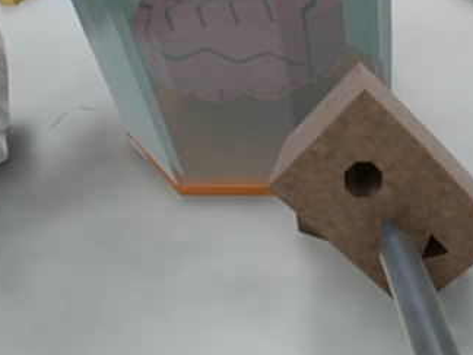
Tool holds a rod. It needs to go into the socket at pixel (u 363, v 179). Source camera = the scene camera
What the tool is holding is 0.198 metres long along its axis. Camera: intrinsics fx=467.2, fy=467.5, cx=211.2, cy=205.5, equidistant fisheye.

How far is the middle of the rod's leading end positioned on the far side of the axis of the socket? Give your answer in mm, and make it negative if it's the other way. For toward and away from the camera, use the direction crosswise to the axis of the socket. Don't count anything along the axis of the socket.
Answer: 9
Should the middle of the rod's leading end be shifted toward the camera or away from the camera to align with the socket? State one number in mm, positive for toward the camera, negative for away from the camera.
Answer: 9
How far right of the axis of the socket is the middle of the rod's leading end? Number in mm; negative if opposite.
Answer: 4
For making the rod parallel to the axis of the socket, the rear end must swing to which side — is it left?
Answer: Yes
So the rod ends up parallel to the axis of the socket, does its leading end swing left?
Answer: No
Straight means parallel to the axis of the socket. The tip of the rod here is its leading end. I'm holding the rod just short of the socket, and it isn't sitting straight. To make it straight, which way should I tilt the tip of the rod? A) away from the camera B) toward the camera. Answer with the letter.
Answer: A
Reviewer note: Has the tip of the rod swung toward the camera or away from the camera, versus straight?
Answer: The tip has swung 10° toward the camera.
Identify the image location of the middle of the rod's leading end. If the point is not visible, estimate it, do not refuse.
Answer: (386, 224)
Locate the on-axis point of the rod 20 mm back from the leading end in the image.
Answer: (417, 302)
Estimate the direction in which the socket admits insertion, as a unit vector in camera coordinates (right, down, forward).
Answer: [0.27, -0.45, 0.85]
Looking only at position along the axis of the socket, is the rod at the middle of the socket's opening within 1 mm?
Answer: Yes
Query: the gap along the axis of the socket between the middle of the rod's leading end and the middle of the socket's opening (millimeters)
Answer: 1 mm
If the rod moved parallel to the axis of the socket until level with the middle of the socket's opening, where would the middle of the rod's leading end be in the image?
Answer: (386, 223)
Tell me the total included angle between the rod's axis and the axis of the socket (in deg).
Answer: 15°
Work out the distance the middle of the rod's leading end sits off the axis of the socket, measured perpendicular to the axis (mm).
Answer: 10 mm
